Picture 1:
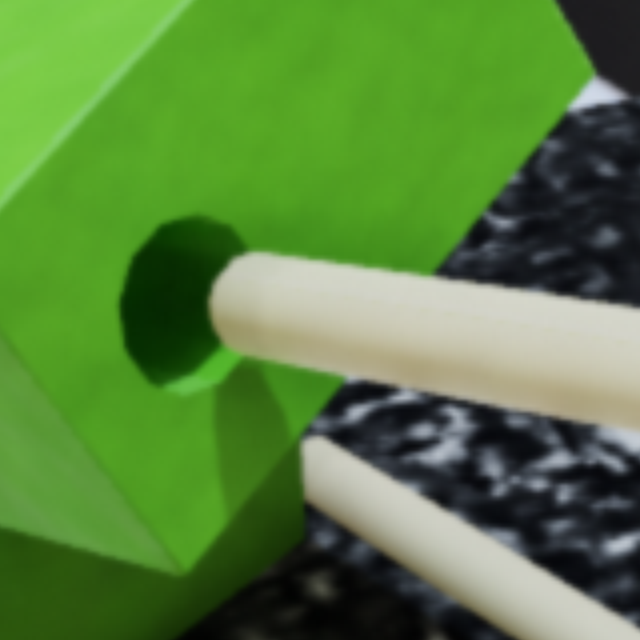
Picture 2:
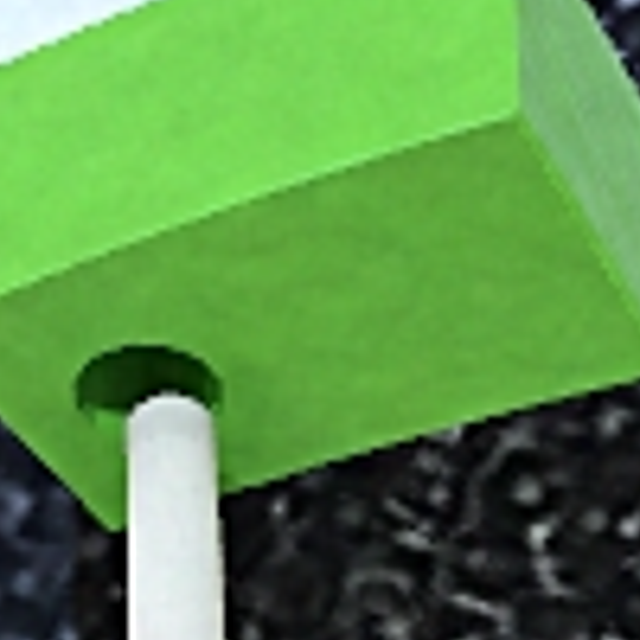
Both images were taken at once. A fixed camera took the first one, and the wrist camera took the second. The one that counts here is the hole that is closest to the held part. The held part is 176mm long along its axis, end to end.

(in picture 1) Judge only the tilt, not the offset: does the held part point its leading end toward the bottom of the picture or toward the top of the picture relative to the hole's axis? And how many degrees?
0 degrees
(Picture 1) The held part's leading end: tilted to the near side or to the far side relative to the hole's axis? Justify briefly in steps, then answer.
If it were straight, the held part would be seen about 40° from end-on
It's seen about 45° from end-on
Its tail end leans 45 - 40 = 5° to the far side, so its leading end points to the near side
Answer: Near side
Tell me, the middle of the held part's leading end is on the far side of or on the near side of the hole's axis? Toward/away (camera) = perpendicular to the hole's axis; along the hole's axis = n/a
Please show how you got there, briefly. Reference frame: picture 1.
Picture 1: leading end at [235, 301], hole at [191, 304]
Picture 2: leading end at [169, 414], hole at [148, 394]
Let g be the gap along the axis, d the offset away from picture 1's camera, and s the offset downward in picture 1
s ≈ -0.7 mm
In picture 1 it looks 3.0 mm out along the axis: 0.63 g + 0.78 d = 3.0
In picture 2 it looks 2.0 mm across the axis (right is positive): 0.95 d - 0.3 s = 2.0
Solving: g = 2.4 mm, d = 1.9 mm
Answer: Far side
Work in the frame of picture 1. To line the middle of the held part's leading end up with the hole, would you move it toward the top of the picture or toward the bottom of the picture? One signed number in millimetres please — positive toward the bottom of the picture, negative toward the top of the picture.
+0.7
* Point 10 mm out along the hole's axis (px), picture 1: [281, 319]
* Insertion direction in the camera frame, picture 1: [-0.68, -0.09, 0.73]
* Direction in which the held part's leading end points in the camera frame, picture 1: [-0.74, -0.11, 0.67]
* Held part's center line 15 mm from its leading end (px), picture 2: [173, 535]
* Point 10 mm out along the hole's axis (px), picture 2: [140, 470]
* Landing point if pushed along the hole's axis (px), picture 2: [171, 394]
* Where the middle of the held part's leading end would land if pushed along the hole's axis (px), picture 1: [212, 297]
